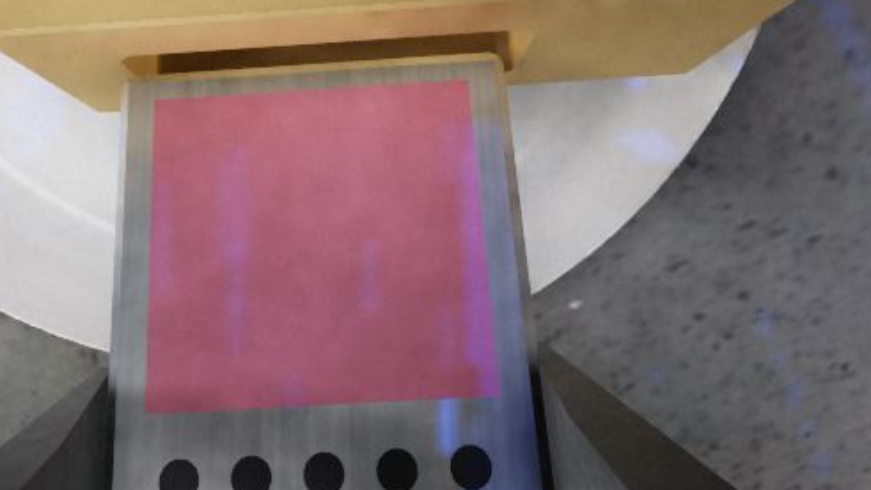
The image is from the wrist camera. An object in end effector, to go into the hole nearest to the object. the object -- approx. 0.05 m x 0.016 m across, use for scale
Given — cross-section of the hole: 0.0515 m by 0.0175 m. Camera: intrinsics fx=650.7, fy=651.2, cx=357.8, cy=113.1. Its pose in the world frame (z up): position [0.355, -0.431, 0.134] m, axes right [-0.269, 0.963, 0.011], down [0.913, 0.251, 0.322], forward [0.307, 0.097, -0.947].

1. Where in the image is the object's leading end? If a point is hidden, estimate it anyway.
(315, 79)
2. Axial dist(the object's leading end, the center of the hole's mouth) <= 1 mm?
Yes
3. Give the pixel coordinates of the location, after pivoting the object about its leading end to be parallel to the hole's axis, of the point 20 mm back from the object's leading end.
(322, 223)
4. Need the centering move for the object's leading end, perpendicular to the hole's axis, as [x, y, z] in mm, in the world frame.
[-3.2, 1.5, 3.8]
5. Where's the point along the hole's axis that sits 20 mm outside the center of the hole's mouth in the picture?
(339, 216)
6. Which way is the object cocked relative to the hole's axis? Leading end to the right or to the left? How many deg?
0 degrees
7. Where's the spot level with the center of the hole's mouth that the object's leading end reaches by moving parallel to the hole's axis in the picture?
(315, 77)
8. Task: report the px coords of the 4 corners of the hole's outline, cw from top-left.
(114, 57), (539, 28), (510, 73), (160, 97)
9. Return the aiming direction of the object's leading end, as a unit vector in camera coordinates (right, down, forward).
[-0.05, -0.96, 0.26]
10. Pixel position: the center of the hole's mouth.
(331, 66)
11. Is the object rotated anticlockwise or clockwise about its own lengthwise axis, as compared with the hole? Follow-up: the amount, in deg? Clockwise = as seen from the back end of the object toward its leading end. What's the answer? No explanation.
1 degree anticlockwise
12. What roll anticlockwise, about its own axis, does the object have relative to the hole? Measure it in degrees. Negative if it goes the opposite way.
1
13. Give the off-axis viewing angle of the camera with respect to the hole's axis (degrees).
71
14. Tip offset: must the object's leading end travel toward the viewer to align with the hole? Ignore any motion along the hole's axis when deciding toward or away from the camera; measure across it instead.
Yes
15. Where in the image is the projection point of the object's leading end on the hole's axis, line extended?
(331, 68)
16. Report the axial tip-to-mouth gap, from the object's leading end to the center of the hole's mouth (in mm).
0.3
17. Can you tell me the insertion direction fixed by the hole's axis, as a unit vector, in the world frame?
[-0.79, -0.28, -0.55]
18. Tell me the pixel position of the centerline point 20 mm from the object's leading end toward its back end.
(321, 223)
